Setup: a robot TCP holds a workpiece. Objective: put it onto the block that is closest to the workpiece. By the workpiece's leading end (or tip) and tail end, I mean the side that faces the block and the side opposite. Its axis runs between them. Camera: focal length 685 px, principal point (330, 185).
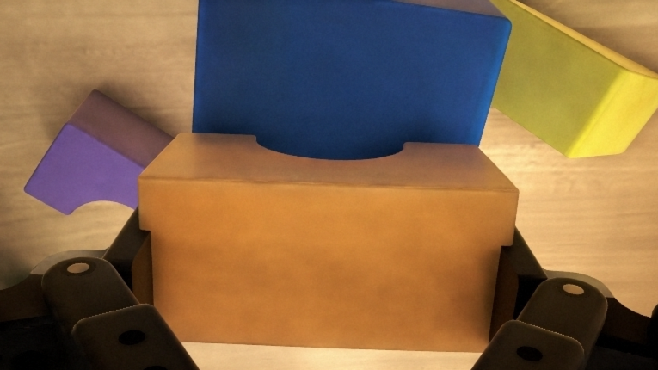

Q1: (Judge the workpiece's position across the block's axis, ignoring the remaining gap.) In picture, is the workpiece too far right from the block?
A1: No
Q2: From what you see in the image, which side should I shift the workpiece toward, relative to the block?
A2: The right
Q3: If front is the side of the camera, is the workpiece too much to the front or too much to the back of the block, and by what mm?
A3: Too much to the back, 14.2 mm.
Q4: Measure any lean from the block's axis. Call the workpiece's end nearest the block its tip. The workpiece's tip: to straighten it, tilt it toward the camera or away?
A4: Toward, by 12°.
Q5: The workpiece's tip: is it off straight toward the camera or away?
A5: Away, by 12°.
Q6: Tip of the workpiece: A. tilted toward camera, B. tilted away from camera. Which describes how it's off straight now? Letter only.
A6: B
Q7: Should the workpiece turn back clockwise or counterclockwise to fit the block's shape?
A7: clockwise
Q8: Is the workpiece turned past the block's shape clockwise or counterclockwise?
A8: counterclockwise
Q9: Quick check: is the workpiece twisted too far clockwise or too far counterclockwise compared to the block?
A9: counterclockwise
